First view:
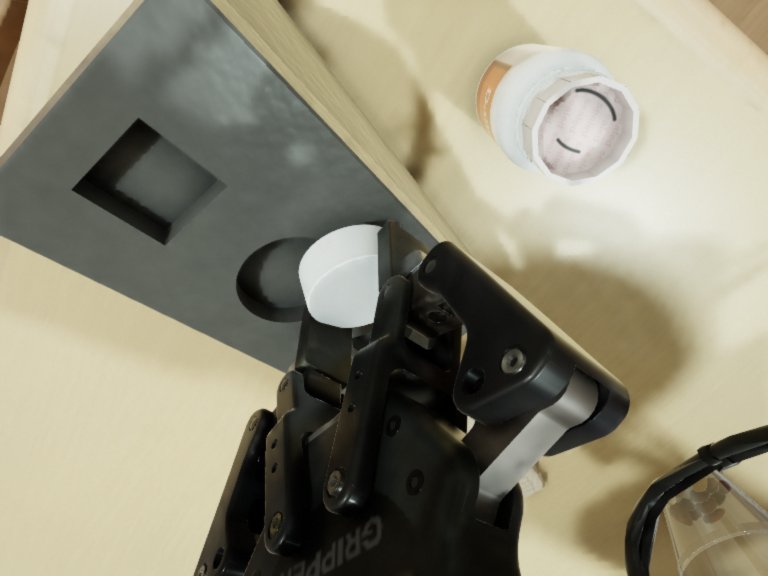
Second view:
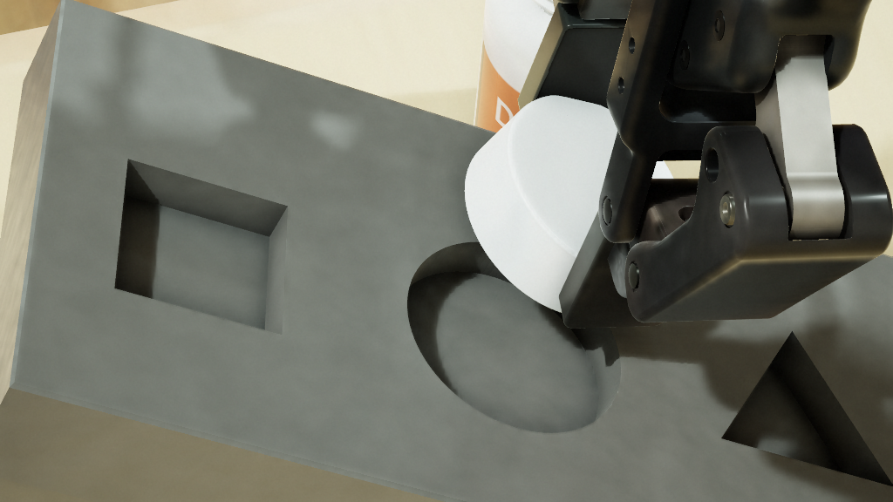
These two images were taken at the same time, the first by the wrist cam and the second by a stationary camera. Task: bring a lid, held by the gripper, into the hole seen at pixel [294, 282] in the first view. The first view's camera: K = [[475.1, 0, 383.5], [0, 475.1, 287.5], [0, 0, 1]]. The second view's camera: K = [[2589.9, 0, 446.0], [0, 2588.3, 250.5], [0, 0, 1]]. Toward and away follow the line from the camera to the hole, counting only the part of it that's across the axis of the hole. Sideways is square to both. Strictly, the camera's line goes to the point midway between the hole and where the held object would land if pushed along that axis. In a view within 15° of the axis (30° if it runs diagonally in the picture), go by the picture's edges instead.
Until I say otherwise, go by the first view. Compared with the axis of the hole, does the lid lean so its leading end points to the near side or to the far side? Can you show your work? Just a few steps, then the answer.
If it were straight, the lid would be seen about 41° from end-on
It's seen about 50° from end-on
Its rear end leans 50 - 41 = 9° to the far side, so its leading end points to the near side
Answer: near side
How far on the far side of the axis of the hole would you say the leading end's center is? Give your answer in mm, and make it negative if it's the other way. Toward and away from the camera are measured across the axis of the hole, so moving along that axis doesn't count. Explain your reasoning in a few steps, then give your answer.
The first view: leading end at [351, 264], hole at [294, 282]
The second view: leading end at [553, 225], hole at [515, 335]
Let g be the gap along the axis, d the offset away from the first view's camera, and s the offset to the right in the first view
s ≈ 25.4 mm
In the first view it looks -2.4 mm out along the axis: 0.66 g + 0.75 d - 0.07 s = -2.4
In the second view it looks -6.9 mm across the axis (right is positive): 1.0 d + 0.03 s = -6.9
Solving: g = 7.8 mm, d = -7.7 mm
Answer: -7.7
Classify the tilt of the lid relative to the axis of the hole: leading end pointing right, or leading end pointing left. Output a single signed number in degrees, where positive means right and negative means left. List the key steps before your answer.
Leading end at [351, 264]
10 mm back along its center line: [358, 282]
If it were straight, that would be at [357, 279]
The difference has a component of 0.0 px right
At about 2.5 px/mm, that's 0.0 / 2.5 = 0.0 mm
Its rear end leans asin(0.0 / 10) = 0° that way
Answer: 0
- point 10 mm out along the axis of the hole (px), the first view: [297, 298]
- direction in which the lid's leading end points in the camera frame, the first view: [-0.30, -0.75, 0.59]
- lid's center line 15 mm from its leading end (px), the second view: [594, 187]
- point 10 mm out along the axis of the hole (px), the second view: [536, 305]
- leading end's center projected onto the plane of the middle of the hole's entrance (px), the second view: [537, 248]
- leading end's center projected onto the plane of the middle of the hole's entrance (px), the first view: [347, 253]
